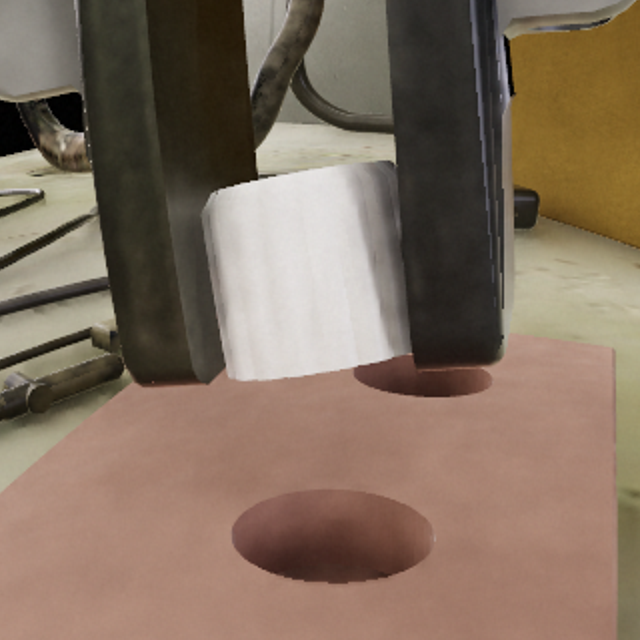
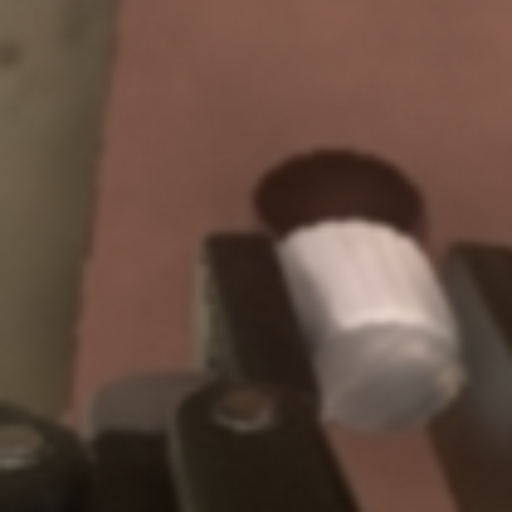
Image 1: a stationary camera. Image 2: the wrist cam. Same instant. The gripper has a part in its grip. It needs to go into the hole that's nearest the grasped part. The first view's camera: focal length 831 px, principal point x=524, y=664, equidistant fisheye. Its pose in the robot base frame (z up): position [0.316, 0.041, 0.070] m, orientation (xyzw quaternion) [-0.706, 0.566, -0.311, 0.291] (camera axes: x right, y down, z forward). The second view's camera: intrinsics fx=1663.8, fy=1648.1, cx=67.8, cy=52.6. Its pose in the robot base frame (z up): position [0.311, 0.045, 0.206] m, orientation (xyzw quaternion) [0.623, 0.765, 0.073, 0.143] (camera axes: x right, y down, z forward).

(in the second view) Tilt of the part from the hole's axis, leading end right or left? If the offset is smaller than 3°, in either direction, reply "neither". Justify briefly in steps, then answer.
Leading end at x=342, y=287
10 mm back along its center line: x=365, y=341
If it were straight, that would be at x=345, y=330
The difference has a component of 19.2 px right
At about 10.36 px/mm, that's 19.2 / 10.36 = 1.9 mm
Its rear end leans asin(1.9 / 10) = 11° that way, so its leading end points left
So: left
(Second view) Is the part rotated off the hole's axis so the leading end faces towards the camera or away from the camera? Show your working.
Leading end at x=342, y=287
10 mm back along its center line: x=365, y=341
If it were straight, that would be at x=345, y=330
The difference has a component of 13.1 px away from the camera
At about 9.21 px/mm, that's 13.1 / 9.21 = 1.4 mm
Its rear end leans asin(1.4 / 10) = 8° that way, so its leading end points towards the camera
So: towards
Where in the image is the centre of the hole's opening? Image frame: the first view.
x=332, y=531
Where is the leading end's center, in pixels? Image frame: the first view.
x=331, y=353
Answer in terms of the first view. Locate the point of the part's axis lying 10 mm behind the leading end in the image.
x=313, y=242
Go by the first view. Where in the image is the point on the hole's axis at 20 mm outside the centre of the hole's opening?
x=331, y=335
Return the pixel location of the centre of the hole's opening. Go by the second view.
x=338, y=221
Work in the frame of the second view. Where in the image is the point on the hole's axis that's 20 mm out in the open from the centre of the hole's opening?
x=343, y=296
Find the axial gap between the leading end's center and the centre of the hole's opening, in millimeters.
18.4
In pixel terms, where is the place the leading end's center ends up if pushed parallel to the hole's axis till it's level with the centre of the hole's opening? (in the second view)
x=337, y=219
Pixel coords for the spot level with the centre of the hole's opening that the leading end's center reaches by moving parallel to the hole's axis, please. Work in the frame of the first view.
x=332, y=533
